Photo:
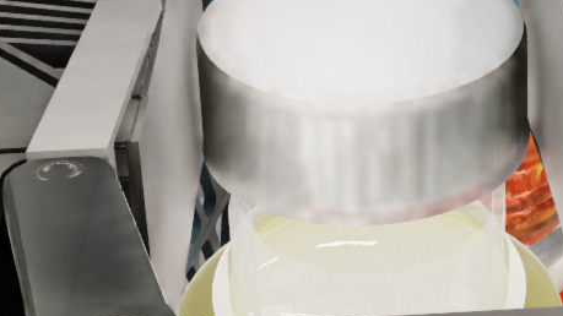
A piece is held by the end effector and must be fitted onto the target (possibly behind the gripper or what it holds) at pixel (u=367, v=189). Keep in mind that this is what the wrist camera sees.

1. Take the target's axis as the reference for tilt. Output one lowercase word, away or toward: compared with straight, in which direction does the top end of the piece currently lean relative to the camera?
away
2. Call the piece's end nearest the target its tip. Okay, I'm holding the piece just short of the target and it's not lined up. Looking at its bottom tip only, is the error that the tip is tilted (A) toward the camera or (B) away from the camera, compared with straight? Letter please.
A
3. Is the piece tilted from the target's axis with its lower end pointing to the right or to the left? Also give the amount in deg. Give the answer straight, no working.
Right, 0.4°
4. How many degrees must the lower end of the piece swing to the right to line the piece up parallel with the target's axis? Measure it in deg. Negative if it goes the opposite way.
-0.4
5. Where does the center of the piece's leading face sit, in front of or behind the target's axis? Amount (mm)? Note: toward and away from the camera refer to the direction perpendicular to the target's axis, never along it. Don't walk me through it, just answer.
Behind, 4 mm
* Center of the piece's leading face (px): (366, 136)
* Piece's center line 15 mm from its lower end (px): (362, 25)
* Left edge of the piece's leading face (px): (200, 141)
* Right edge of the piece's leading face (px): (530, 131)
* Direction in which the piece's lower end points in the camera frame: [0.00, 0.89, 0.46]
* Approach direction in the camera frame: [-0.01, 0.83, 0.55]
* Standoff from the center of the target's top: 5 mm
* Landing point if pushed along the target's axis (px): (367, 170)
